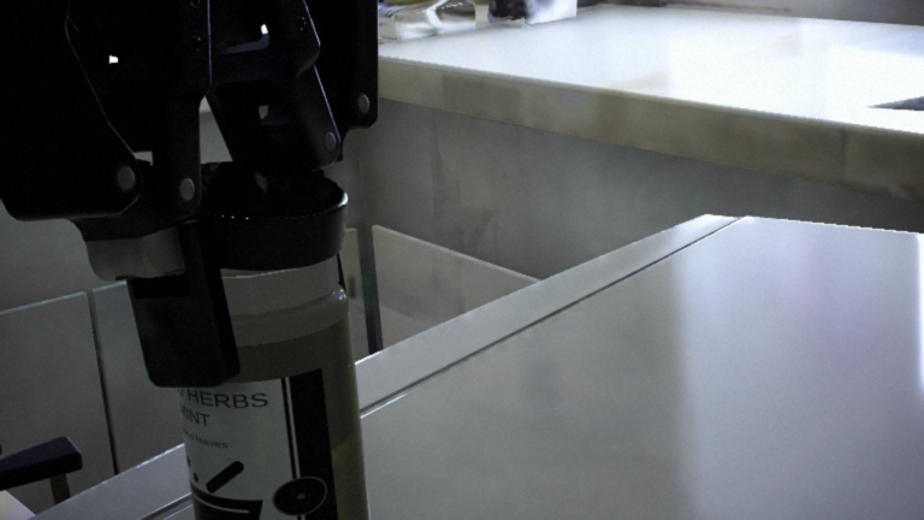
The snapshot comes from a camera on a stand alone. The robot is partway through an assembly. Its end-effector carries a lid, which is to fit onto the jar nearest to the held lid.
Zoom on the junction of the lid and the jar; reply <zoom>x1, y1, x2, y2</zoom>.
<zoom>130, 140, 420, 430</zoom>
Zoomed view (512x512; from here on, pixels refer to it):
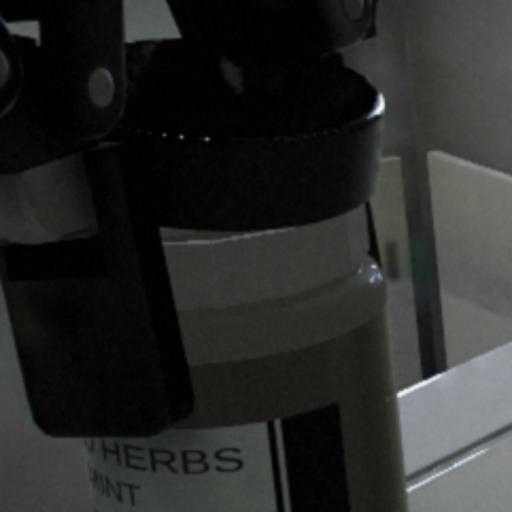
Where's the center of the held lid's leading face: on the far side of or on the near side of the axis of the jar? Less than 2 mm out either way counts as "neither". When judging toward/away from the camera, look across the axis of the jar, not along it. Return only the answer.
neither
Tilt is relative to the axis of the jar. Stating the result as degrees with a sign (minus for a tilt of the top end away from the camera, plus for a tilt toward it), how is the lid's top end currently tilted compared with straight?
+5.6°
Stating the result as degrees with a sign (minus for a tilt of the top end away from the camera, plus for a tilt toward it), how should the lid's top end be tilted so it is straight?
-5.6°
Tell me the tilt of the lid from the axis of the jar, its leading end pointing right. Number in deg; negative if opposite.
-9.0
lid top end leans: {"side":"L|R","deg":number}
{"side":"R","deg":9.0}
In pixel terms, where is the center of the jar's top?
(216, 202)
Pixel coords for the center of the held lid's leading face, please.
(209, 171)
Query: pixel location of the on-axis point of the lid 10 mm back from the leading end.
(212, 99)
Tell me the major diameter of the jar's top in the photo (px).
295
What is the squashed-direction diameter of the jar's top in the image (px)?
76
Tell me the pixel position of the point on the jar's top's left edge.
(68, 219)
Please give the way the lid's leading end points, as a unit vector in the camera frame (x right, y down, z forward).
[-0.10, 0.94, 0.34]
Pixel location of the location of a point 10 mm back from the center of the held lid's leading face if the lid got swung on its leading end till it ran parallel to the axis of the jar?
(200, 97)
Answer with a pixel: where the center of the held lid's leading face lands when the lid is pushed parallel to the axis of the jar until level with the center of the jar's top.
(212, 202)
